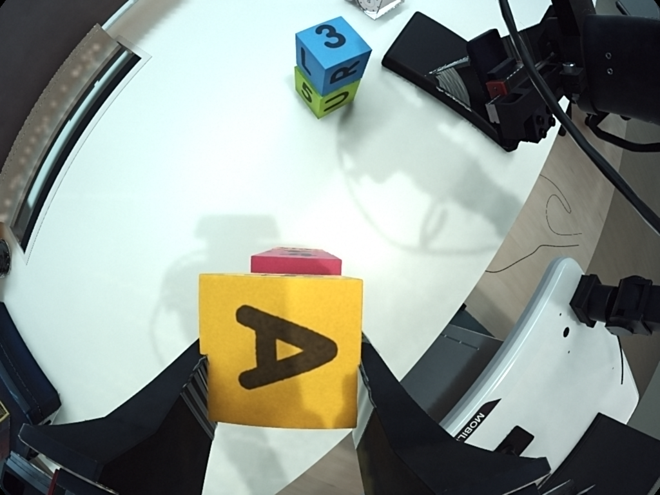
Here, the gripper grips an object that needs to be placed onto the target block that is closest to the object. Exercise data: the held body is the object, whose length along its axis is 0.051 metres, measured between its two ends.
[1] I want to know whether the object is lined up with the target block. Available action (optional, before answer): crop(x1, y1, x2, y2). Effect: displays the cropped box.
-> crop(190, 240, 440, 490)
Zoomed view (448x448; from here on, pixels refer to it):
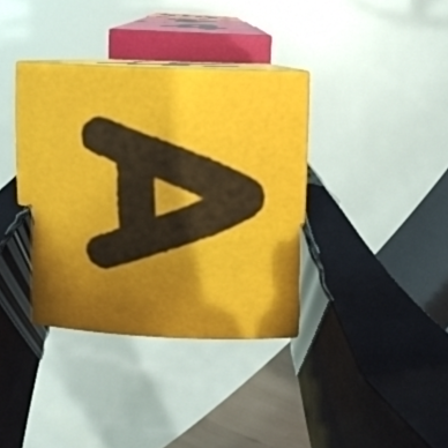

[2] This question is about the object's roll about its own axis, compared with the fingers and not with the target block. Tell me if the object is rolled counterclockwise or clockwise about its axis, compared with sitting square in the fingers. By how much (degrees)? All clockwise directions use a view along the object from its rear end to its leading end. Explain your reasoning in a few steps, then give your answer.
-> Across its leading end, its midline runs from (87, 149) to (272, 156)
Square in the fingers, that would run from (87, 149) to (272, 156)
So it's rolled about 0°
Answer: 0°

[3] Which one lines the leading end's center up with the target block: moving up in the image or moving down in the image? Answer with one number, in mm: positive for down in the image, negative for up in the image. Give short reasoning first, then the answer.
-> Leading end at (178, 154), target block at (187, 113)
Gap along the axis ≈ 24.5 mm
Pushed straight on, it lands at (183, 130)
Its miss has a component of 17.4 px down in the image
Scale that way ≈ 3.14 px/mm
Offset = 17.4 / 3.14 = 5.5 mm
Answer: -5.5

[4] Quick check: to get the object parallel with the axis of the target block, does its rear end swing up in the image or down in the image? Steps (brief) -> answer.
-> Leading end at (178, 154)
50 mm back along its center line: (157, 213)
If it were straight, that would be at (163, 243)
The difference has a component of 28.8 px up in the image
At about 5.27 px/mm, that's 28.8 / 5.27 = 5.5 mm
Its rear end leans asin(5.5 / 50) = 6° that way, so its leading end points down in the image
Answer: down

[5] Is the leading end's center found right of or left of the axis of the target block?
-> left

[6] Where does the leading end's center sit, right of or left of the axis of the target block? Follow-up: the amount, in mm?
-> left, 1.4 mm

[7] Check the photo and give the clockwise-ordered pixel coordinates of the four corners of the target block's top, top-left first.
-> (107, 27), (273, 34), (265, 191), (107, 185)

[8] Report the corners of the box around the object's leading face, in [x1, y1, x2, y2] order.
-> [88, 58, 274, 242]

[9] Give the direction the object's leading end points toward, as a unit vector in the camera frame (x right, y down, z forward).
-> [-0.07, 0.08, 0.99]

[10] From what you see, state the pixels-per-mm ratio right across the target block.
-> 3.3
